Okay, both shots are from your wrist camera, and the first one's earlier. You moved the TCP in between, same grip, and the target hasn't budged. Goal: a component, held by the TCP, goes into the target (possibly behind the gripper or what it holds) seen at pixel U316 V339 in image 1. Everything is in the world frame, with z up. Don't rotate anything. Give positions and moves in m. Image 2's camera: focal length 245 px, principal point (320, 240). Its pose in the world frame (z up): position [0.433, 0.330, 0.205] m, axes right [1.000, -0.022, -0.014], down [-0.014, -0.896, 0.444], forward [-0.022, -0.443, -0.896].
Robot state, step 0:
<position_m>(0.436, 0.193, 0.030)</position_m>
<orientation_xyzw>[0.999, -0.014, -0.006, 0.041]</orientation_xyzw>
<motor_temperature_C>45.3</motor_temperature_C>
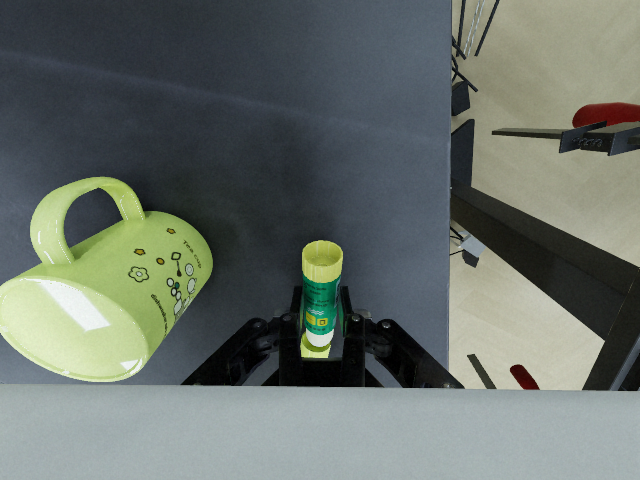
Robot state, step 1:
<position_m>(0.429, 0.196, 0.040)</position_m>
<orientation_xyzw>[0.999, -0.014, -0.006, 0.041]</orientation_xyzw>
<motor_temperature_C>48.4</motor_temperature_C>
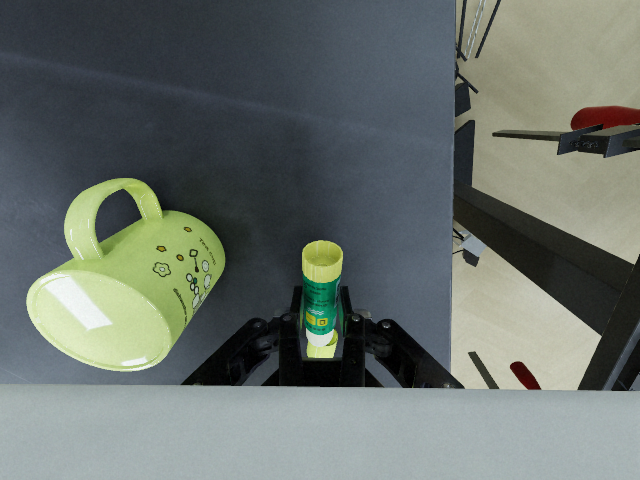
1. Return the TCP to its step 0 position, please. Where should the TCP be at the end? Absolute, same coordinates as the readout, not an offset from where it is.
(0.436, 0.193, 0.030)
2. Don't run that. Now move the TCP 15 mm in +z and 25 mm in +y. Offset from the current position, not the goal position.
(0.000, 0.025, 0.015)
